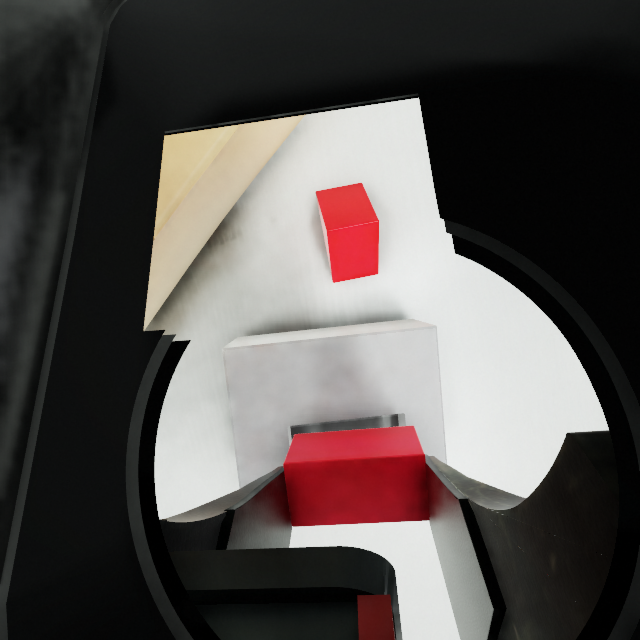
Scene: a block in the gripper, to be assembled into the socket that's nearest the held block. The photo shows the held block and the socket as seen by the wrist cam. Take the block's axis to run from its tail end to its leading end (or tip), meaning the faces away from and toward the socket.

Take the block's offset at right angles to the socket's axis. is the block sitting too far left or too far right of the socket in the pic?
too far right
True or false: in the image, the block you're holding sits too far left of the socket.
False
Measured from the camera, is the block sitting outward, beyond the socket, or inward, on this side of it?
Inward
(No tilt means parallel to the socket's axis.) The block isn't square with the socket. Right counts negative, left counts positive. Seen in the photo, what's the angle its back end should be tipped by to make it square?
-8°
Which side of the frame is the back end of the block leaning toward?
Left
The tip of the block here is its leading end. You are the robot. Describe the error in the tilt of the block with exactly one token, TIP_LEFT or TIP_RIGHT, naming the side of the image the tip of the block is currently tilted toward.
TIP_RIGHT
